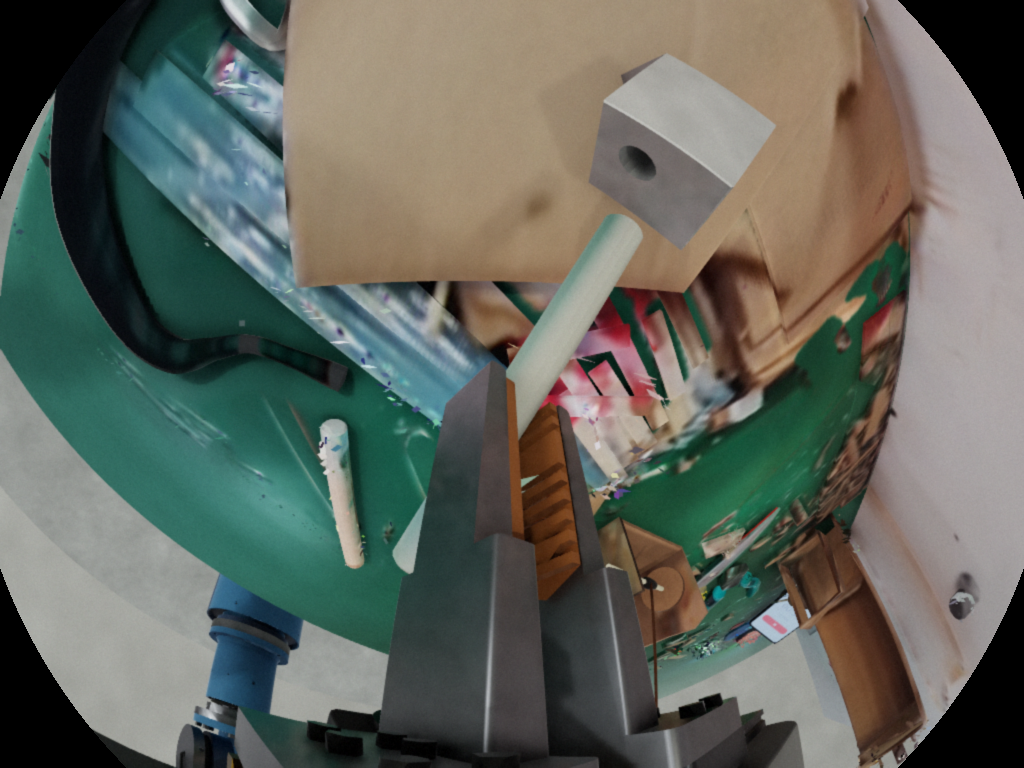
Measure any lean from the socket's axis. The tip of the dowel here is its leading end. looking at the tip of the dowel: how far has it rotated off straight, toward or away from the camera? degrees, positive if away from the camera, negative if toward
+2°
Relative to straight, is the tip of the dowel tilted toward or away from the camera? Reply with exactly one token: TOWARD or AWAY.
AWAY
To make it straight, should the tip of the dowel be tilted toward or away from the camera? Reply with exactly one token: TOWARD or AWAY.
TOWARD
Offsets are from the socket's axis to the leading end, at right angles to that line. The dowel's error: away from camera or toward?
Away from the camera.
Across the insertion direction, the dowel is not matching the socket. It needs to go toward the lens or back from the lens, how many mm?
Toward the lens, 3 mm.
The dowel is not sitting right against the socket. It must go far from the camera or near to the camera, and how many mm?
Near to the camera, by 3 mm.
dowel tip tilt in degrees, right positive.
-8
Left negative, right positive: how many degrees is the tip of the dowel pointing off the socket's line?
-8°
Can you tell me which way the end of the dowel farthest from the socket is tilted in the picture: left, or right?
Right
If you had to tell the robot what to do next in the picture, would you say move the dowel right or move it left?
I'd say move it left.
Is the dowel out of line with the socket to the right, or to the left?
right
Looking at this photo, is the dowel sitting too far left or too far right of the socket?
It's sitting too far right.
